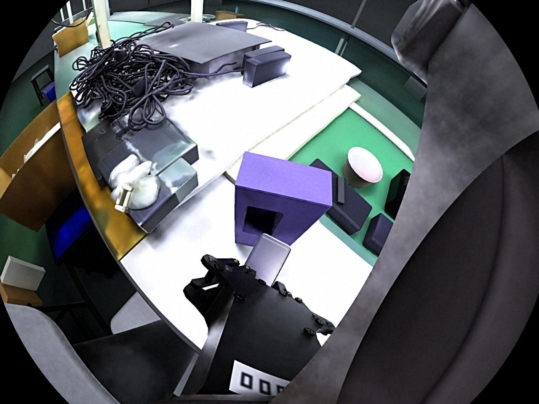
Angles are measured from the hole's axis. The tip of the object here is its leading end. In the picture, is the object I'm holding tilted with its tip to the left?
No

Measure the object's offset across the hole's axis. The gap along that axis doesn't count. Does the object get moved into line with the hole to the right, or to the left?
left

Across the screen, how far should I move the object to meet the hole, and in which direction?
16 mm to the left

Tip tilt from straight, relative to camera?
14° toward the camera.

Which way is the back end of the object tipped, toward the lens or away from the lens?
Away from the lens
